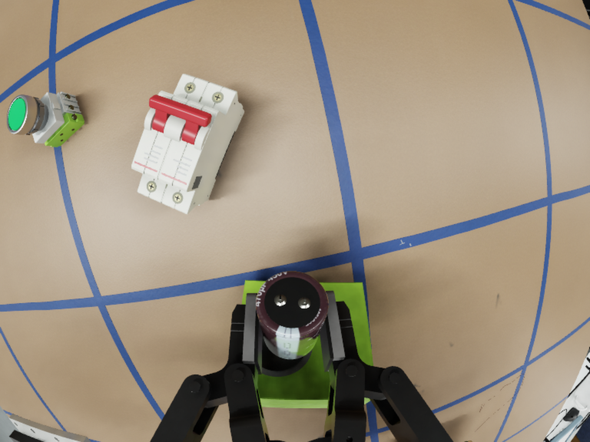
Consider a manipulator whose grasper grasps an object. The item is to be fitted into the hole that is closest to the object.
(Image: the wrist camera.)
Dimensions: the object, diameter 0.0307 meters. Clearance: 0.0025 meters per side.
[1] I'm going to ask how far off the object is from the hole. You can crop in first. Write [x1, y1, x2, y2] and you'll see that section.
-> [200, 240, 360, 400]
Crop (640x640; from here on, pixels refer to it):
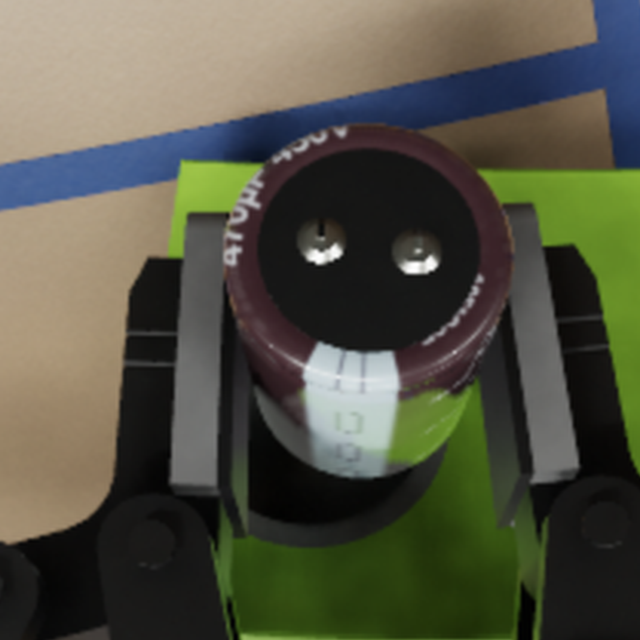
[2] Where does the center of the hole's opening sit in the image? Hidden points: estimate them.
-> x=309, y=414
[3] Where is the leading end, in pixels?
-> x=361, y=377
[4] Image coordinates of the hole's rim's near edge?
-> x=313, y=525
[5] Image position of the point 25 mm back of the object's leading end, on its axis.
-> x=364, y=323
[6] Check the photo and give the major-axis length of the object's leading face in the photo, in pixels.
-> 211
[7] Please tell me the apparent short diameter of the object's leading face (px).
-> 198
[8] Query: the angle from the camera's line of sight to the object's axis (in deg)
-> 15.9
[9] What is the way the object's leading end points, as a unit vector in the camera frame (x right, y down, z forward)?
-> [-0.03, 0.63, 0.78]
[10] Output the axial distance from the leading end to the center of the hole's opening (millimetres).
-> 11.9
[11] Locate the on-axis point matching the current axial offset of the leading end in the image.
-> x=307, y=386
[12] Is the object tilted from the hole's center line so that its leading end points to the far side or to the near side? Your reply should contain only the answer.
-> far side
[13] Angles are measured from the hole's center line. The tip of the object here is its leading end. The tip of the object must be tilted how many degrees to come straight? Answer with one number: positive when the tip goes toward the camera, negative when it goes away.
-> +6.7°
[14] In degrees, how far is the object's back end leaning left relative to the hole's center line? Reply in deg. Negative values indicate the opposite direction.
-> -0.3
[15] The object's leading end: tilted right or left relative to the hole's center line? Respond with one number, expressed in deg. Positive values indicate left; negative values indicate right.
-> 0.3
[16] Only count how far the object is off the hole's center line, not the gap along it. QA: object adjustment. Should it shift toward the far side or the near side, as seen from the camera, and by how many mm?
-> Near side, 1.1 mm
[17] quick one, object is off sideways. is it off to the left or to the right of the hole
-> to the right
